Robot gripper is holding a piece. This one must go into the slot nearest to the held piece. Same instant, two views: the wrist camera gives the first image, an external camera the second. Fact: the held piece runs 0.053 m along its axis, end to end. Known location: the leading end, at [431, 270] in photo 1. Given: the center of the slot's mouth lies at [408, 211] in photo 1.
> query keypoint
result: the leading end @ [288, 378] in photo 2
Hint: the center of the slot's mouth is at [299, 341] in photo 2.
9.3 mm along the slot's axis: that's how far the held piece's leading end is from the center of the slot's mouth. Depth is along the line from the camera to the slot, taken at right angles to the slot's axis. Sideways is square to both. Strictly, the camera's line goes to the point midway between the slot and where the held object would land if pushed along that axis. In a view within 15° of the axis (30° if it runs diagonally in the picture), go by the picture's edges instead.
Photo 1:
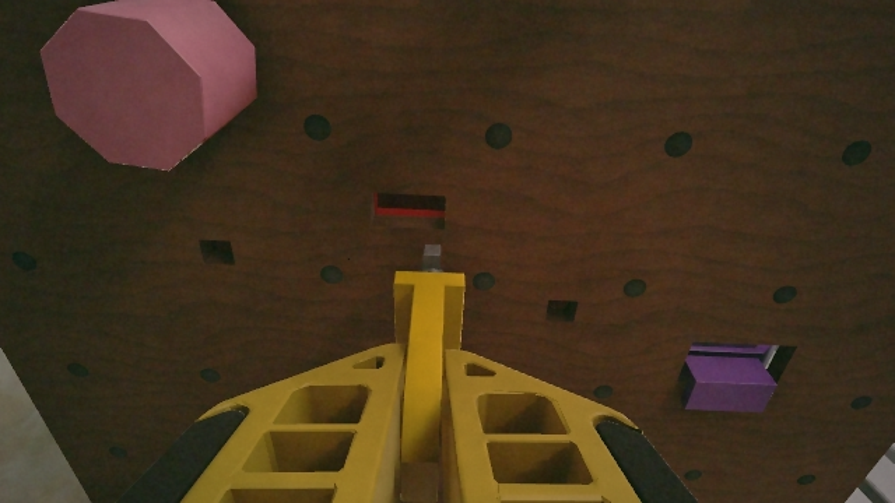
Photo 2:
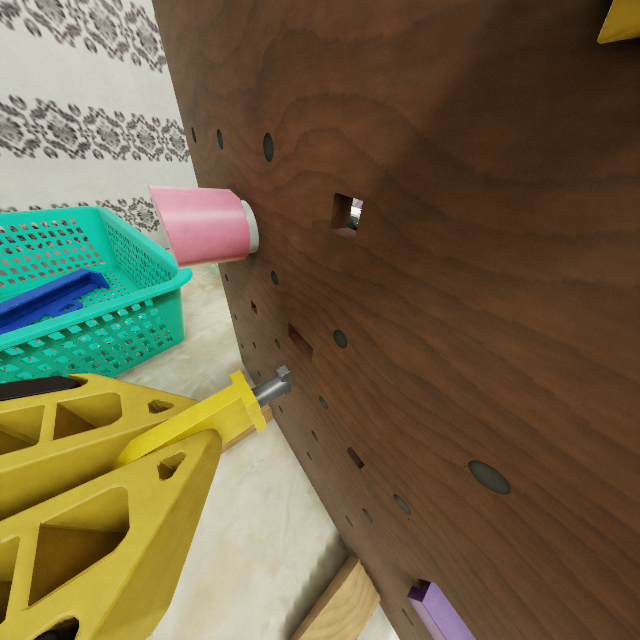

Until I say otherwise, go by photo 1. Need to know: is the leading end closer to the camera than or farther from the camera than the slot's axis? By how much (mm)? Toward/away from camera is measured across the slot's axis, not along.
10 mm farther
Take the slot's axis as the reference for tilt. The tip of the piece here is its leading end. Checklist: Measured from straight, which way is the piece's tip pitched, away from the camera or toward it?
The tip is pitched 4° toward the camera.
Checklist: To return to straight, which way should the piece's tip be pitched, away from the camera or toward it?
The tip should be pitched 4° away from the camera.
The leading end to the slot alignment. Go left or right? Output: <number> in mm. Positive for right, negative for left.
-7
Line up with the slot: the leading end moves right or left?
left
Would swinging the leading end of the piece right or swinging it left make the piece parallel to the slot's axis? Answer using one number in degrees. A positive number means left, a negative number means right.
-1
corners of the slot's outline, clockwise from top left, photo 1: [369, 193], [446, 196], [444, 228], [371, 225]
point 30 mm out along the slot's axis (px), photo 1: [395, 286]
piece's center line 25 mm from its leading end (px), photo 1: [427, 350]
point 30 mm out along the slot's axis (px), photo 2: [225, 377]
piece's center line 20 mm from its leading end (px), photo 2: [241, 407]
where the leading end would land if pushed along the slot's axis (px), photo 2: [306, 367]
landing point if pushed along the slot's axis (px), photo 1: [433, 249]
